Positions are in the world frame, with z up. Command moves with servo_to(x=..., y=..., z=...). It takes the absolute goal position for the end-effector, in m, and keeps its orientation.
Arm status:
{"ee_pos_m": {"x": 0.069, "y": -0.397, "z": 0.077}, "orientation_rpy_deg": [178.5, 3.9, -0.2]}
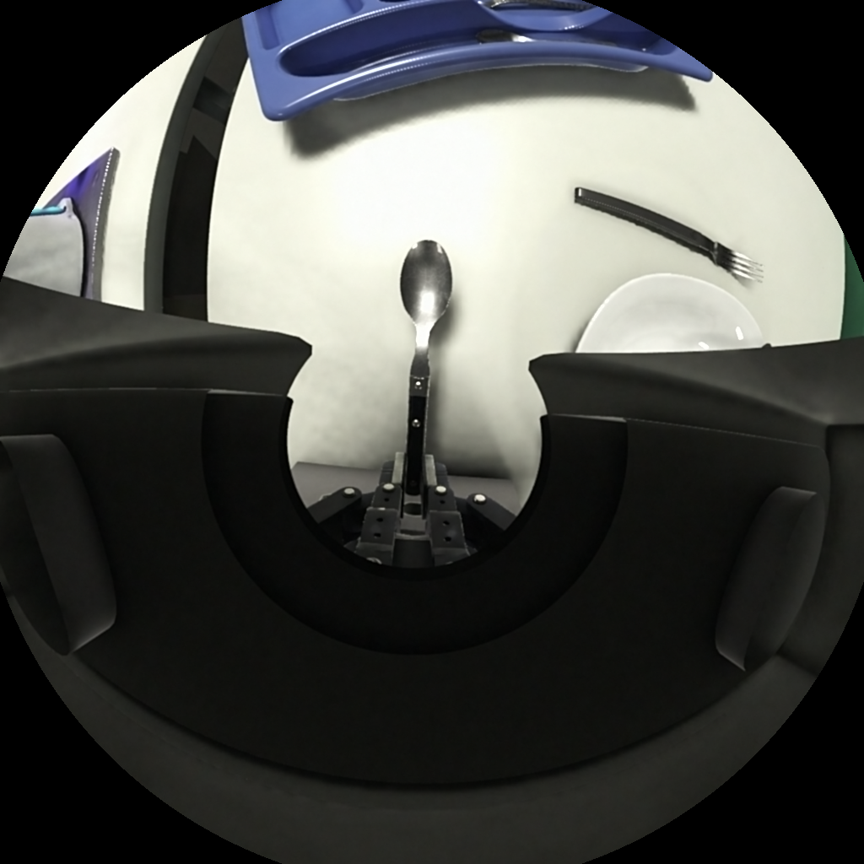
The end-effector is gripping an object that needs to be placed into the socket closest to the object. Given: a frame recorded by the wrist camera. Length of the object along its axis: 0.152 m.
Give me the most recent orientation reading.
[178.5, 3.9, -0.2]
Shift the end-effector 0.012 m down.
servo_to(x=0.069, y=-0.397, z=0.065)
